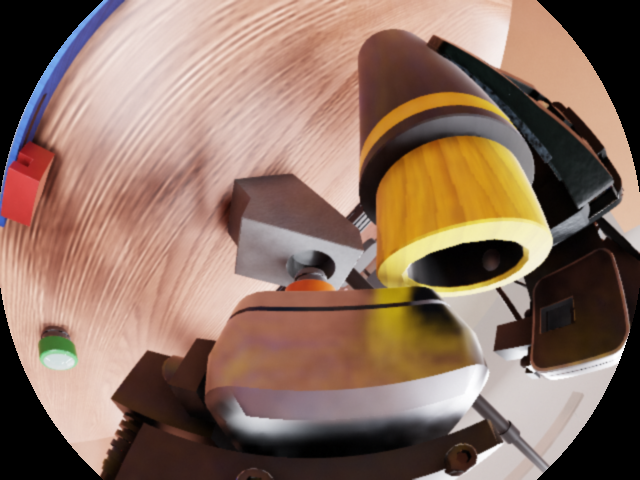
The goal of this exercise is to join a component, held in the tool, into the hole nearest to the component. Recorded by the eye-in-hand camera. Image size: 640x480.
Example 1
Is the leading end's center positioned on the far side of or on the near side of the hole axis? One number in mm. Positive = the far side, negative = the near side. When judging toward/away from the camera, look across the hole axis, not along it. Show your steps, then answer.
Leading end at [310, 274], hole at [310, 268]
Gap along the axis ≈ 5.7 mm
Pushed straight in, it lands at [311, 268]
Its miss has a component of 0.1 px to the far side
Scale that way ≈ 1.01 px/mm
Offset = 0.1 / 1.01 = 0.1 mm
=> 0.1

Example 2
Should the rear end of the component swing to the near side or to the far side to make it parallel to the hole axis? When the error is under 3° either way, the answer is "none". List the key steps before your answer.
If it were straight, the component would be seen about 48° from end-on
It's seen about 57° from end-on
Its rear end leans 57 - 48 = 9° to the far side, so its leading end points to the near side
=> near side
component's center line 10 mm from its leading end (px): [310, 287]
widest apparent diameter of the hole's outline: 49 px
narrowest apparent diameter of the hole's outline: 34 px
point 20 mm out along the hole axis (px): [310, 291]
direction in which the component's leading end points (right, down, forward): [-0.01, -0.74, 0.67]
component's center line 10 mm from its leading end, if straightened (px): [310, 286]
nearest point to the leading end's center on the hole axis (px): [310, 274]
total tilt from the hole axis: 8°
